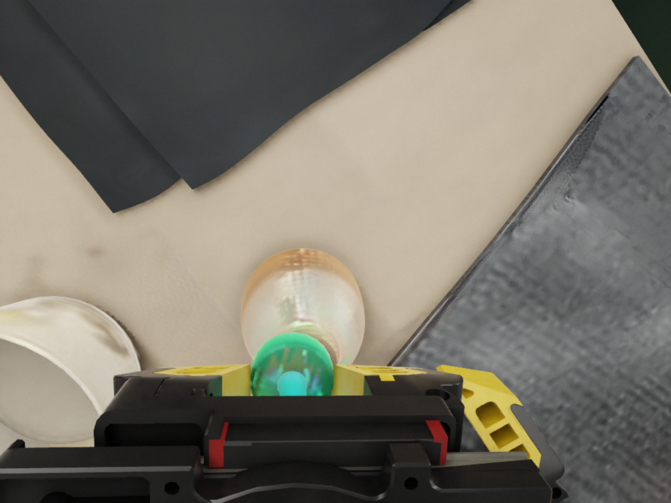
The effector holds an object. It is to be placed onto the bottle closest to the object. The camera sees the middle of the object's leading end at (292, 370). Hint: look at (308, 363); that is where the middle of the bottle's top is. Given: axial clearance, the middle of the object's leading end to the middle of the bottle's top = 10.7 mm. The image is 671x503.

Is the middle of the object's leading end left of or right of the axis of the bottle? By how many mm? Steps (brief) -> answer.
Leading end at (292, 370), bottle at (308, 363)
Gap along the axis ≈ 10.7 mm
Pushed straight on, it lands at (291, 359)
Its miss has a component of 16.4 px left
Scale that way ≈ 2.42 px/mm
Offset = 16.4 / 2.42 = 6.8 mm
Answer: 6.8 mm left

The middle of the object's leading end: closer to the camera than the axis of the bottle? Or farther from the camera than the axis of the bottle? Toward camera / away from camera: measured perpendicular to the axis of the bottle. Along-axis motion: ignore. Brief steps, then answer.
Leading end at (292, 370), bottle at (308, 363)
Gap along the axis ≈ 10.7 mm
Pushed straight on, it lands at (291, 359)
Its miss has a component of 6.6 px closer to the camera
Scale that way ≈ 2.25 px/mm
Offset = 6.6 / 2.25 = 2.9 mm
Answer: closer

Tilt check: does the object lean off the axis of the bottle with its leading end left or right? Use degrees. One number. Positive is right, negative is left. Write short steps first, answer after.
Leading end at (292, 370)
10 mm back along its center line: (292, 381)
If it were straight, that would be at (292, 381)
The difference has a component of 0.6 px left
At about 2.7 px/mm, that's 0.6 / 2.7 = 0.2 mm
Its back end leans asin(0.2 / 10) = 1° that way, so its leading end points right
Answer: +1
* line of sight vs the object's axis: 24°
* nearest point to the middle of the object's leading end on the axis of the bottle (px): (309, 374)
